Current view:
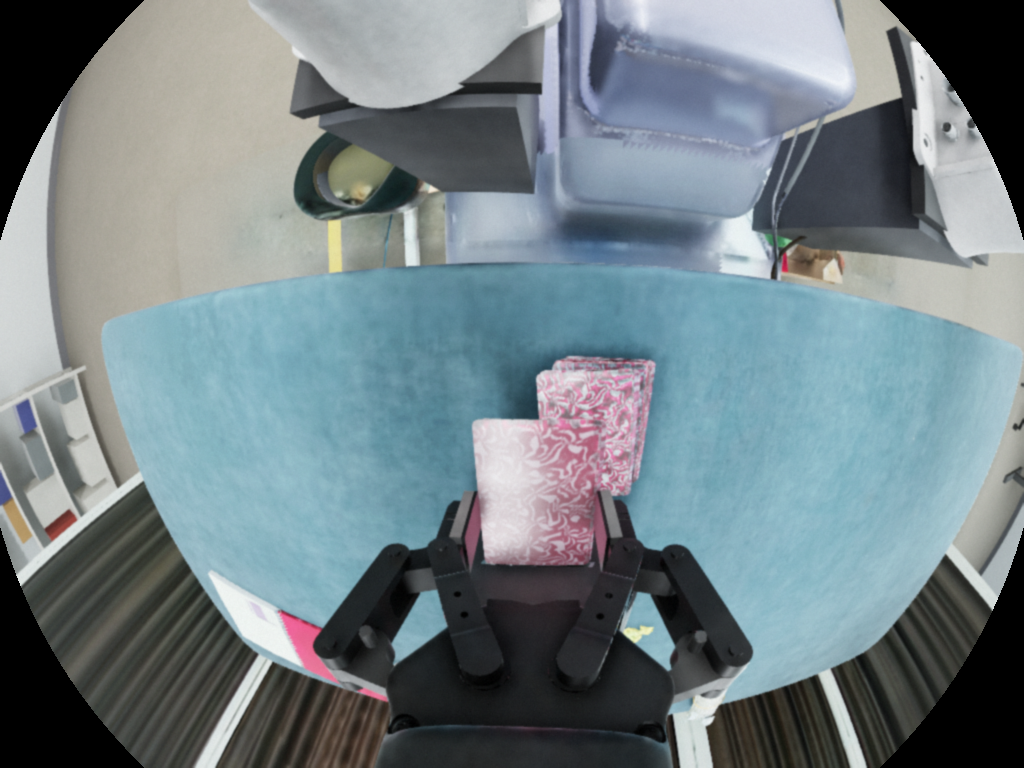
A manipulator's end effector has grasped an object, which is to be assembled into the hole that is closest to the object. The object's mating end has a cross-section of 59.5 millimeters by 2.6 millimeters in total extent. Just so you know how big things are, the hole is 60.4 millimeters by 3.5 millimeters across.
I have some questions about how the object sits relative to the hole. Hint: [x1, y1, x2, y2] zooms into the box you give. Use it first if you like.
[410, 390, 680, 660]
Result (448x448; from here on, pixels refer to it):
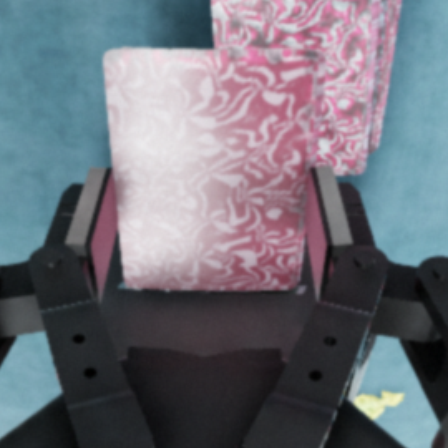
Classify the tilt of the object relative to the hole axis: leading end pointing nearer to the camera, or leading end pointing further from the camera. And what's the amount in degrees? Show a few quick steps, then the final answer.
Leading end at (212, 290)
50 mm back along its center line: (215, 173)
If it were straight, that would be at (215, 176)
The difference has a component of 2.8 px further from the camera
At about 2.03 px/mm, that's 2.8 / 2.03 = 1.4 mm
Its back end leans asin(1.4 / 50) = 2° that way, so its leading end points nearer to the camera
=> 2° nearer
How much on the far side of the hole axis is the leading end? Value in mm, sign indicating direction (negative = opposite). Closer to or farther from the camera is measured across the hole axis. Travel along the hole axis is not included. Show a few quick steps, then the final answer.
Leading end at (212, 290), hole at (212, 289)
Gap along the axis ≈ 3.3 mm
Pushed straight in, it lands at (212, 296)
Its miss has a component of 7.4 px nearer to the camera
Scale that way ≈ 2.08 px/mm
Offset = 7.4 / 2.08 = 3.6 mm
=> -3.6
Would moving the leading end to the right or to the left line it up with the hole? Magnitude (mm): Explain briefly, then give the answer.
Leading end at (212, 290), hole at (212, 289)
Gap along the axis ≈ 3.3 mm
Pushed straight in, it lands at (212, 296)
Its miss has a component of 0.0 px to the left
Scale that way ≈ 2.91 px/mm
Offset = 0.0 / 2.91 = 0.0 mm
=> 0.0 mm
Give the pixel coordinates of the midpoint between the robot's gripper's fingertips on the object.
(210, 197)
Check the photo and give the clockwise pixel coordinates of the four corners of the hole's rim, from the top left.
(126, 281), (299, 286), (299, 293), (125, 288)
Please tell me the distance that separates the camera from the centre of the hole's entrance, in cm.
21.9 cm
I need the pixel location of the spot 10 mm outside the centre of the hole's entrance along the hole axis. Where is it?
(213, 270)
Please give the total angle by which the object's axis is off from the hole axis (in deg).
2
